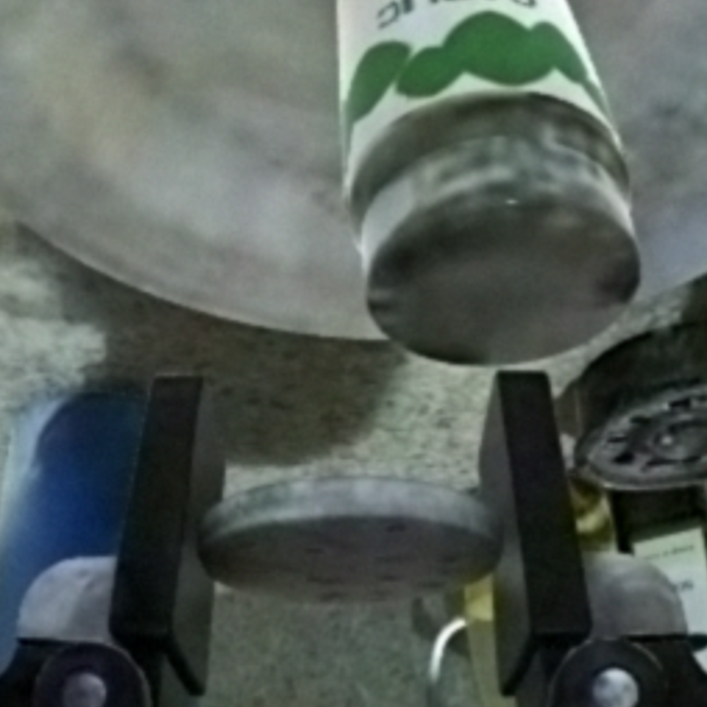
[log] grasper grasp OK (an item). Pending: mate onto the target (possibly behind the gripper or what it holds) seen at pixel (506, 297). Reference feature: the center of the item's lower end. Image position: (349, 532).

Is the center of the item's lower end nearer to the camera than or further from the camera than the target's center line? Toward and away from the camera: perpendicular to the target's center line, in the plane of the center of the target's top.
further
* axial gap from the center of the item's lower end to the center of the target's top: 33.2 mm
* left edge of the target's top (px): (365, 309)
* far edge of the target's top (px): (501, 369)
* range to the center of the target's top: 11.3 cm
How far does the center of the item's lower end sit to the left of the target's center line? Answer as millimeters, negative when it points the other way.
23.9
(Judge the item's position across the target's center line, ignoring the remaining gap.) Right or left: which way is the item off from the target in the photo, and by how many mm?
Left, 23.9 mm
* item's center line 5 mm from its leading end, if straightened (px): (350, 569)
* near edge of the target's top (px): (511, 200)
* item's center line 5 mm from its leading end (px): (350, 569)
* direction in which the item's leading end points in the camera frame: [-0.01, -0.91, 0.41]
